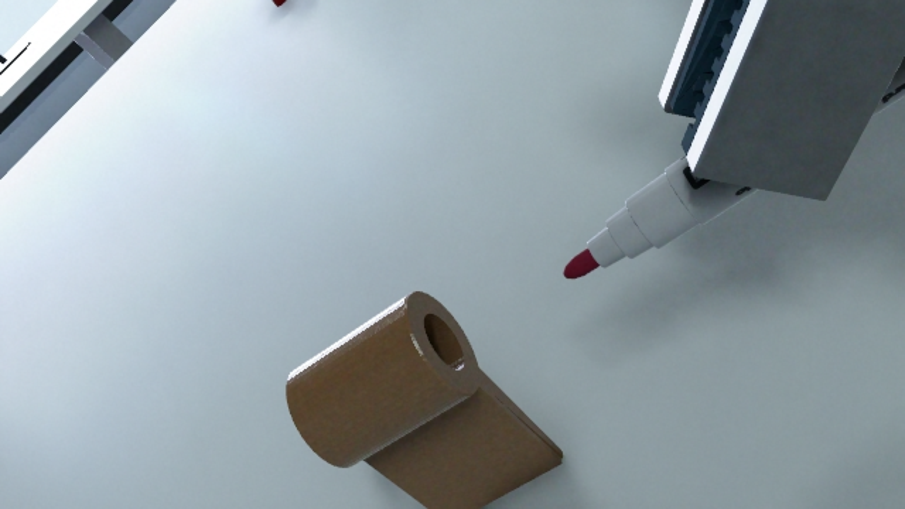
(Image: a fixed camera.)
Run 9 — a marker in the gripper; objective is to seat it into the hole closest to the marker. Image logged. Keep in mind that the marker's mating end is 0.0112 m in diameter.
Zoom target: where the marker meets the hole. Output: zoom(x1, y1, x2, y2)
zoom(340, 30, 760, 450)
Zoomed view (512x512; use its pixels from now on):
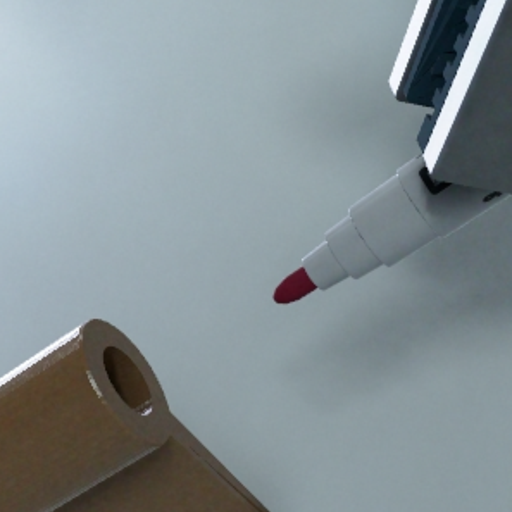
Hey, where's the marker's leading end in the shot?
(274, 300)
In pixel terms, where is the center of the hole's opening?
(128, 380)
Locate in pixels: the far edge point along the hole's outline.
(140, 372)
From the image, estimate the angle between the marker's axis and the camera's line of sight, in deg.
74
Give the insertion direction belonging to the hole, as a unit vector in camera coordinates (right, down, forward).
[-0.78, 0.52, 0.34]
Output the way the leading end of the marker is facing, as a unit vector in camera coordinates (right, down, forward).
[-0.76, 0.54, 0.35]
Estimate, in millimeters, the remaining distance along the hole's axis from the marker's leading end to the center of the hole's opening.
28 mm
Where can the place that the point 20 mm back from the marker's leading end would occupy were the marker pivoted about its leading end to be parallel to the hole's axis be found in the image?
(383, 232)
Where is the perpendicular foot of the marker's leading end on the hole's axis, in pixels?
(268, 292)
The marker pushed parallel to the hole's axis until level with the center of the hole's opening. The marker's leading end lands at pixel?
(134, 387)
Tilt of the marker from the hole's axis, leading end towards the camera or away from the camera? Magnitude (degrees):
1° away
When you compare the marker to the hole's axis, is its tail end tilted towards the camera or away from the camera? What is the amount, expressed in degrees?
1° towards
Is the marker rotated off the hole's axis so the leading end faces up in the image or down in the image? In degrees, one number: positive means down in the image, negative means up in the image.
1
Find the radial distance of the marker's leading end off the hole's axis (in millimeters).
2
